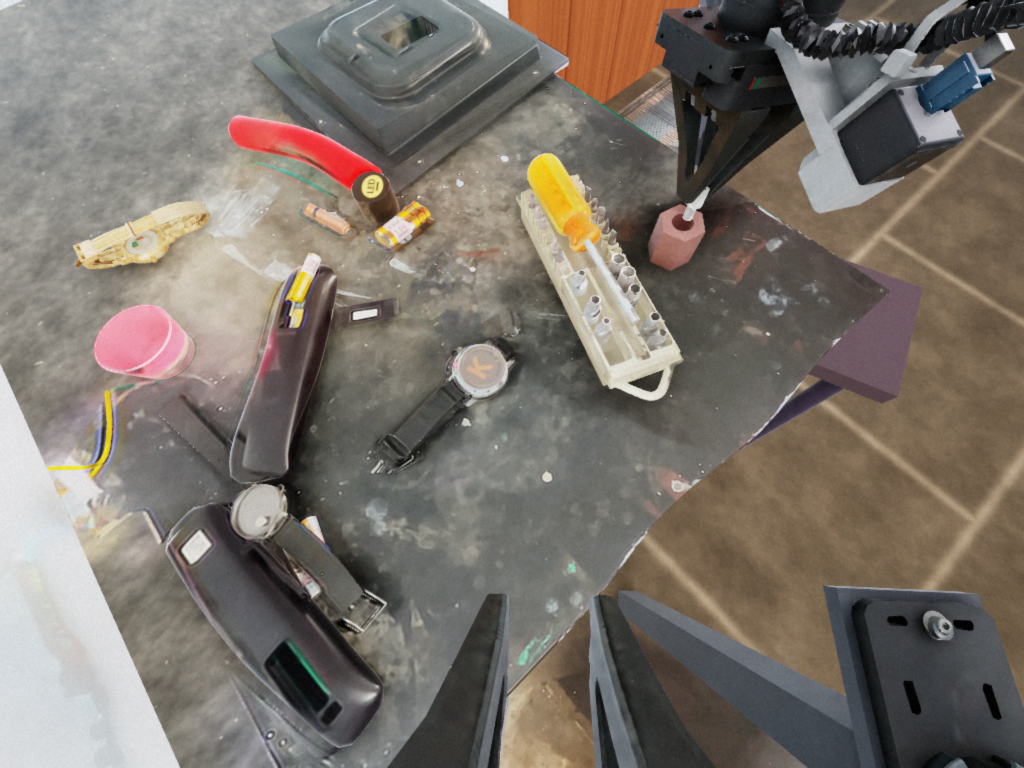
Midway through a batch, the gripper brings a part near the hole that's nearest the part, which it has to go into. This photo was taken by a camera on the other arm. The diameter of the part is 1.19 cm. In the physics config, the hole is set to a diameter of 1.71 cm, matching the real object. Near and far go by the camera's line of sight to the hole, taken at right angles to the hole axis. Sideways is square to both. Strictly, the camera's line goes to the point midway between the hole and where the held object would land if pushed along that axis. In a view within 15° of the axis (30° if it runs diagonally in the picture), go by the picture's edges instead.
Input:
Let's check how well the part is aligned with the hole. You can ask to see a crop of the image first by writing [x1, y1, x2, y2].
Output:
[640, 170, 740, 270]
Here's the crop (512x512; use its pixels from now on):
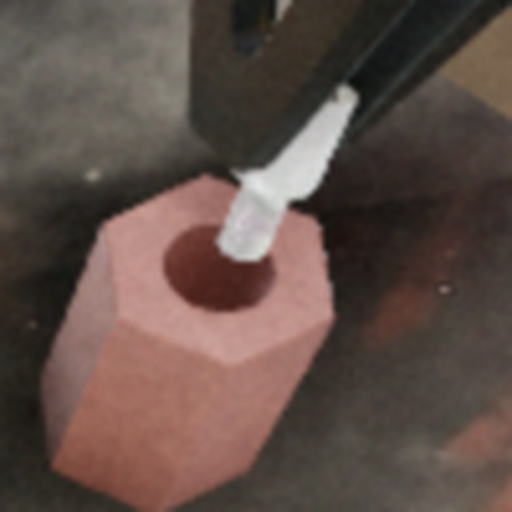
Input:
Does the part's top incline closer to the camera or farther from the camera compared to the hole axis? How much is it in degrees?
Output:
farther, 18°
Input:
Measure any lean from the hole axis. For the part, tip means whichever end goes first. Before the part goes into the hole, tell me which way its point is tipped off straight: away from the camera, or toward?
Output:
Toward
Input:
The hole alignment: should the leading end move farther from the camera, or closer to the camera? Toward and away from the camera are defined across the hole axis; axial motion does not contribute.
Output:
farther
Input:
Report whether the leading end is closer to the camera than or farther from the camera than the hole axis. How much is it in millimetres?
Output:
closer, 3.4 mm
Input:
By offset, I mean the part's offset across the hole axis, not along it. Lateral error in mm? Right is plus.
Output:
1.5 mm
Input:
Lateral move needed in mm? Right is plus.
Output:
-1.5 mm
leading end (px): (239, 249)
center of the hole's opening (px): (218, 268)
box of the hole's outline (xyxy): [161, 224, 276, 312]
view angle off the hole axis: 46°
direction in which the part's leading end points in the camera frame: [-0.09, 0.60, 0.80]
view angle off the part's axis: 64°
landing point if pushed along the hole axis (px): (220, 287)
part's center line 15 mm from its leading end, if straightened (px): (278, 171)
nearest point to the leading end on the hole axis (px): (237, 229)
